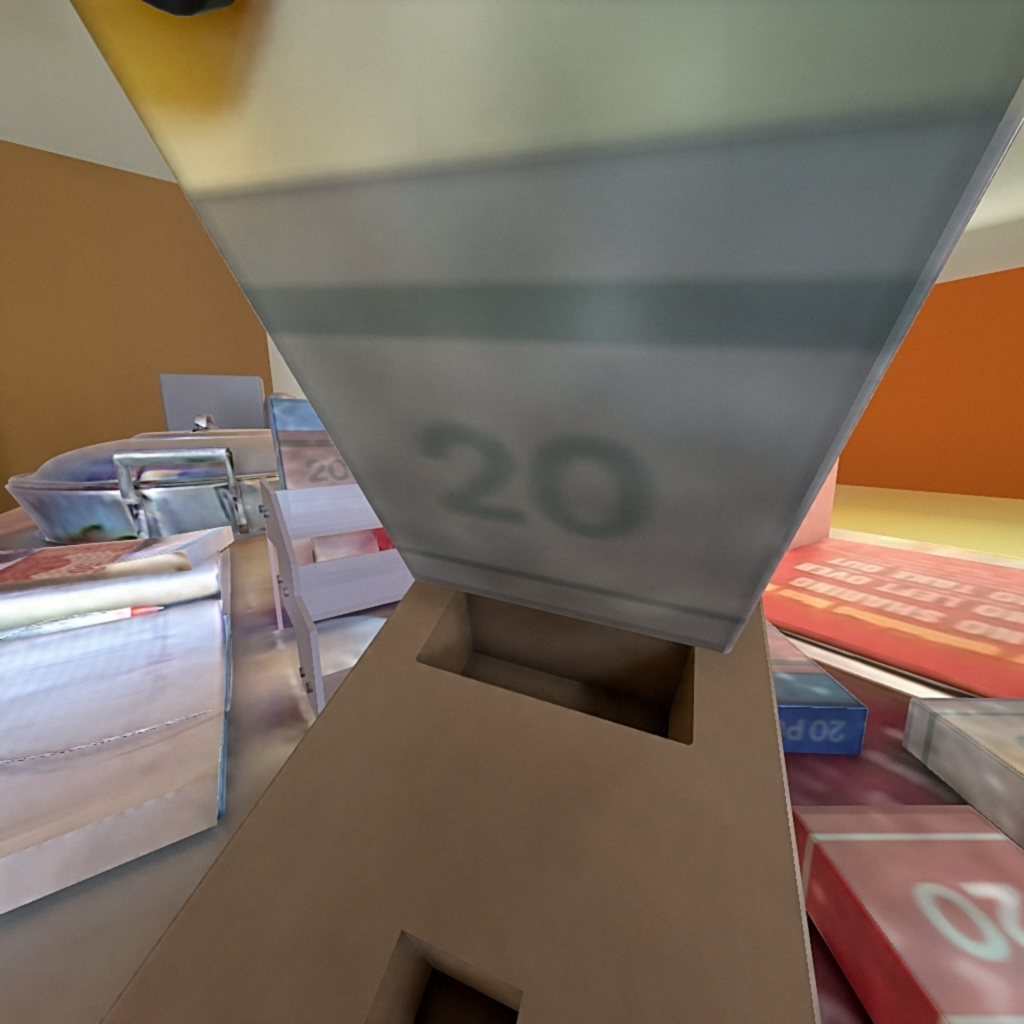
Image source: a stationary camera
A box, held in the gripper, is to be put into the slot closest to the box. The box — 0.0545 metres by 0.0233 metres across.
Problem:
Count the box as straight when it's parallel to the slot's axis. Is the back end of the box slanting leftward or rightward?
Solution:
It slants leftward.

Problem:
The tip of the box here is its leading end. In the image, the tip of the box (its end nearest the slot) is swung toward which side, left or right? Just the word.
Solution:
right

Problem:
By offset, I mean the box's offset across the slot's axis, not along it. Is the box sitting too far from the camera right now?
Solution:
Yes

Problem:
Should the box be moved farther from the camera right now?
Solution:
No

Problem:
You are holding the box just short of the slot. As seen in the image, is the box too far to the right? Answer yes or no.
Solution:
Yes

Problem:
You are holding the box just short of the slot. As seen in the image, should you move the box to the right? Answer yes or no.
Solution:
No

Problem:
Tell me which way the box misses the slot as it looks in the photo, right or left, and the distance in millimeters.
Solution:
Right, 1.6 millimeters

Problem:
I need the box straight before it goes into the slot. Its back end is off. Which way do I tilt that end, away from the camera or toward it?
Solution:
Away from the camera.

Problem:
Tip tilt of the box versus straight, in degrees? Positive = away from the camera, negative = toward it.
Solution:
+13°
